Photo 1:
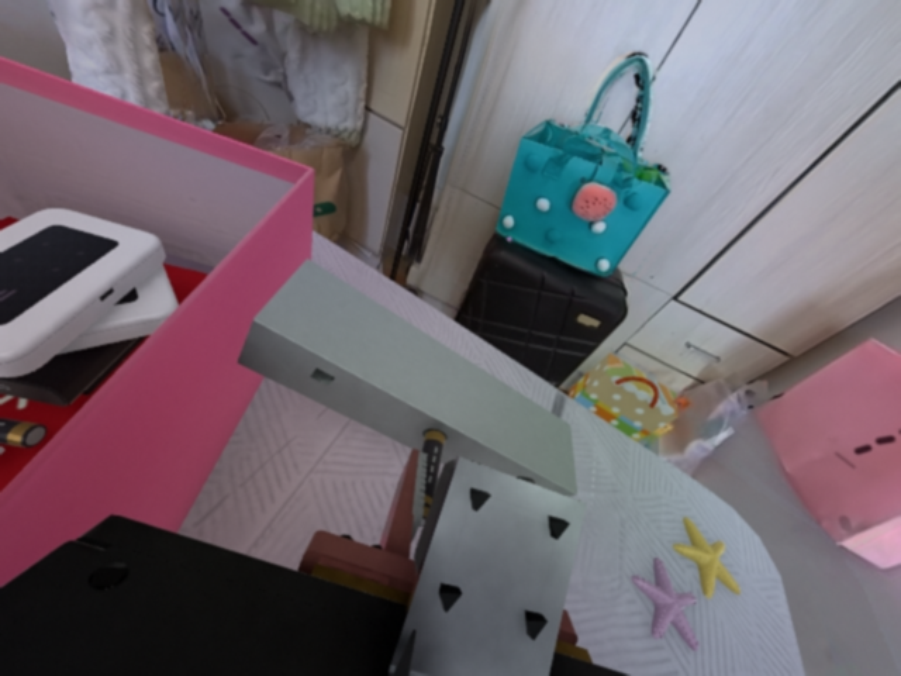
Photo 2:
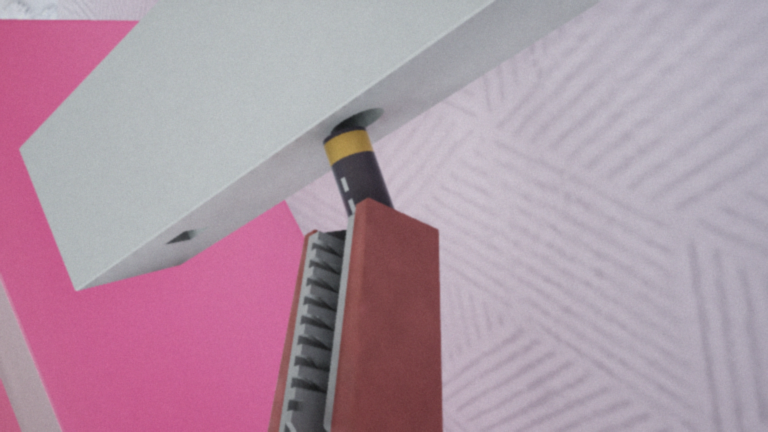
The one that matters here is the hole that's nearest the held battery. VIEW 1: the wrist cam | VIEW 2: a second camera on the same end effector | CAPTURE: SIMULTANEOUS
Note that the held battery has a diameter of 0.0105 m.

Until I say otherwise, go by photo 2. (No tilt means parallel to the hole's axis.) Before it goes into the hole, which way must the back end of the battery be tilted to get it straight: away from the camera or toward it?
The back end must be tilted 3.8° away from the camera.
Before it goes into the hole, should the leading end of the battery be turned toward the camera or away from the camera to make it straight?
toward
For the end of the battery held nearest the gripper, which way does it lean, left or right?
left
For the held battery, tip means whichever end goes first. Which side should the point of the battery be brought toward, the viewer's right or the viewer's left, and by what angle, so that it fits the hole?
The viewer's left, 5.4°
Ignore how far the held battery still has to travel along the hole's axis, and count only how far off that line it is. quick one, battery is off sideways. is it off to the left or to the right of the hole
to the left
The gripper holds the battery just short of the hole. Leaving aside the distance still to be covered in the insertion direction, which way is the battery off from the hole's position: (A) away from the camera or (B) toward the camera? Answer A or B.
B
